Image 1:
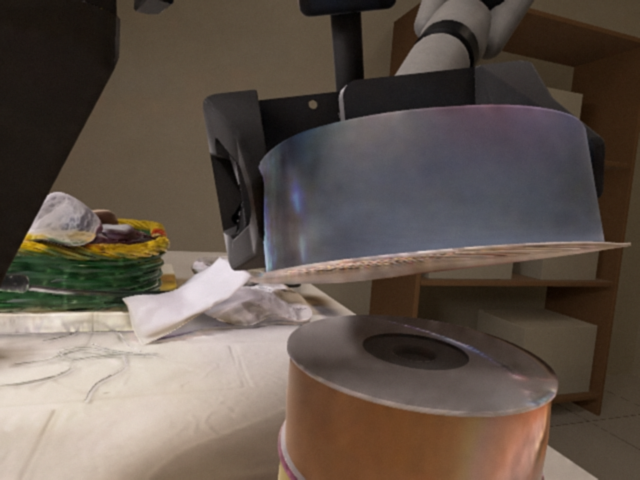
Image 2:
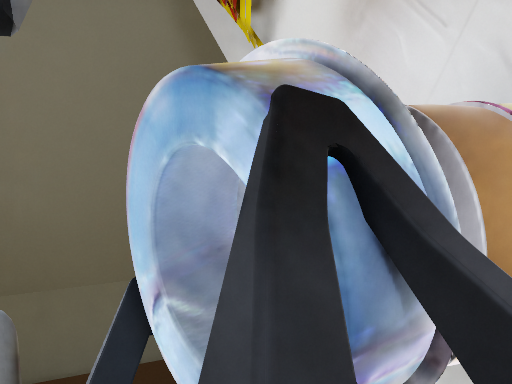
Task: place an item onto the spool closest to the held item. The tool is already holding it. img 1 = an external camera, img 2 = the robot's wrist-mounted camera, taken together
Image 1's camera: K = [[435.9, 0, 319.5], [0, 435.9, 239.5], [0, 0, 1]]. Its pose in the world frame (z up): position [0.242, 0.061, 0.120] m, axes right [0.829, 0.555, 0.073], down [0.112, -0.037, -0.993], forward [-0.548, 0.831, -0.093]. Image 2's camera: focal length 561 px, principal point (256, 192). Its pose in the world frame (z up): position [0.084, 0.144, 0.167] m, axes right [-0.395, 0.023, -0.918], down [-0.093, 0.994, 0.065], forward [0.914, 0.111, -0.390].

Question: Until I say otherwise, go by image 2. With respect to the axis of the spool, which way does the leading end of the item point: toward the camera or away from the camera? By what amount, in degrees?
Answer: 14° away

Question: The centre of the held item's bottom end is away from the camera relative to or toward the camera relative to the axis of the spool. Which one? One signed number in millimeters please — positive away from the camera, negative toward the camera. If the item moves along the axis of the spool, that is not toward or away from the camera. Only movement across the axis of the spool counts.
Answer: 0.0

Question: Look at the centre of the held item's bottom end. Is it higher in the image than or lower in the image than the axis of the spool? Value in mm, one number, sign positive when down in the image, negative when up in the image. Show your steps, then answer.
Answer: Leading end at (303, 230), spool at (380, 237)
Gap along the axis ≈ 21.8 mm
Pushed straight on, it lands at (378, 223)
Its miss has a component of 14.9 px up in the image
Scale that way ≈ 3.92 px/mm
Offset = 14.9 / 3.92 = 3.8 mm
Answer: -3.8

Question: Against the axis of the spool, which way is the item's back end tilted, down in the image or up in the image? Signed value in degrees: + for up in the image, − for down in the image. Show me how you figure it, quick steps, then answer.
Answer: Leading end at (303, 230)
20 mm back along its center line: (237, 250)
If it were straight, that would be at (225, 239)
The difference has a component of 12.5 px down in the image
At about 4.49 px/mm, that's 12.5 / 4.49 = 2.8 mm
Its back end leans asin(2.8 / 20) = 8° that way, so its leading end points up in the image
Answer: -8
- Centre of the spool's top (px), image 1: (414, 349)
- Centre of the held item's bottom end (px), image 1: (419, 271)
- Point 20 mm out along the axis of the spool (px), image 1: (421, 276)
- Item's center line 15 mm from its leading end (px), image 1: (412, 214)
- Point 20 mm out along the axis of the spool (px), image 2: (312, 245)
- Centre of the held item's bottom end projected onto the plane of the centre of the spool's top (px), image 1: (412, 353)

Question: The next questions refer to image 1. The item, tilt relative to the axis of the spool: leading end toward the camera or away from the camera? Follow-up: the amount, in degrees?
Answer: 10° toward

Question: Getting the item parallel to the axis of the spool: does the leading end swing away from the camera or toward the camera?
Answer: Away

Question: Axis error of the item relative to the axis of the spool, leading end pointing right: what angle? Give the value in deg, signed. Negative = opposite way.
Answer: 12

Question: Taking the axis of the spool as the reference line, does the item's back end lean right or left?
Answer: Left

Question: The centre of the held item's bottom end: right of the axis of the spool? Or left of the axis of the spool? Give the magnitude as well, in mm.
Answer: 0.5 mm left
